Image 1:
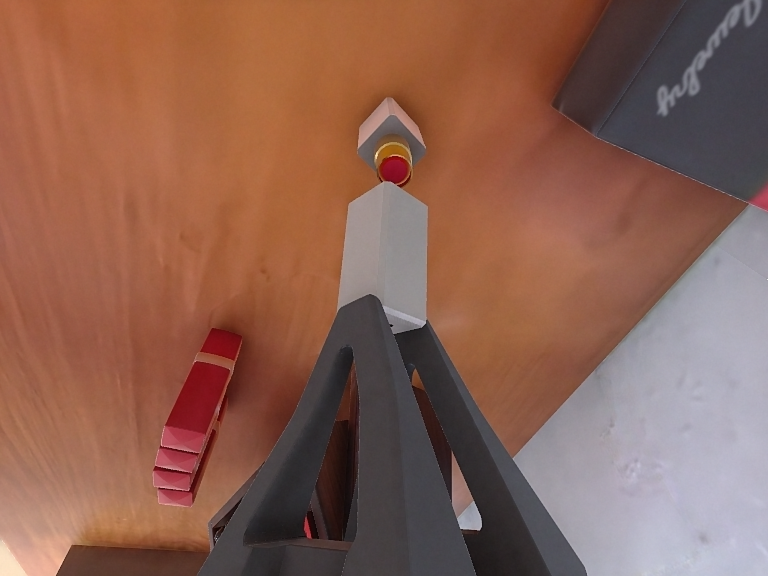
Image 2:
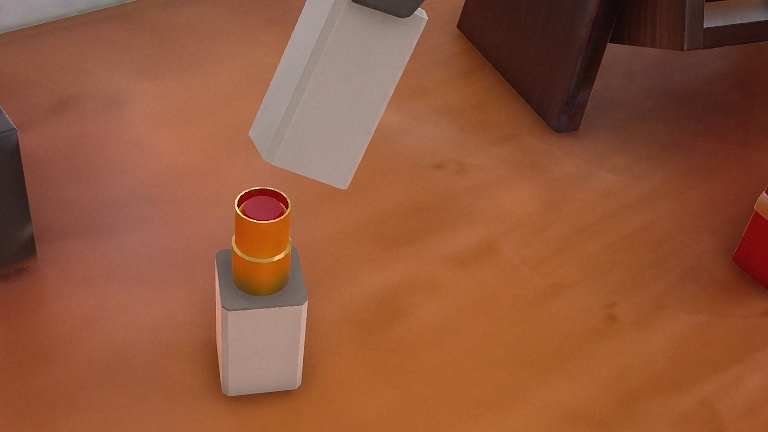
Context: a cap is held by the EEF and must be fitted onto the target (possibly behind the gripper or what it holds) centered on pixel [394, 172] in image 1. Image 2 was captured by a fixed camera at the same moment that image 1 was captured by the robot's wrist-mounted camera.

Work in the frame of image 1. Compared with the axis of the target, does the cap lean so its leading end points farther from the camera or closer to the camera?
Closer
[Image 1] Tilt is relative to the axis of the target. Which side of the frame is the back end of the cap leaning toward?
Left
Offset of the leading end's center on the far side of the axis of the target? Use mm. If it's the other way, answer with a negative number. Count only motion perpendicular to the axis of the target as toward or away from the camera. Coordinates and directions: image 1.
8.7
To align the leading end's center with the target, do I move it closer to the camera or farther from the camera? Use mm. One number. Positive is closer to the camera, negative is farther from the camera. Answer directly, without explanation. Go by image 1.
8.7
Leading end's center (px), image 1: (388, 206)
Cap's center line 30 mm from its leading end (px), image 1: (383, 284)
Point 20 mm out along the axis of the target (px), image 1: (397, 195)
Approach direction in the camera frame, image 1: [-0.03, -0.60, 0.80]
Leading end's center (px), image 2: (297, 160)
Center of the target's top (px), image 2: (263, 204)
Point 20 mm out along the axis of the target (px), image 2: (265, 135)
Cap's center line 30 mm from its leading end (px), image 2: (350, 43)
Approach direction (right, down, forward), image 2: [-0.11, 0.76, 0.64]
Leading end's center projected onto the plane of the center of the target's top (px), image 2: (295, 190)
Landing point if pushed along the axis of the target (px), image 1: (387, 196)
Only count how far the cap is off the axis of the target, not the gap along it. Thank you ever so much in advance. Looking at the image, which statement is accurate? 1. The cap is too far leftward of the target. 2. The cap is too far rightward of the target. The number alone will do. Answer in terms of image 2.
2
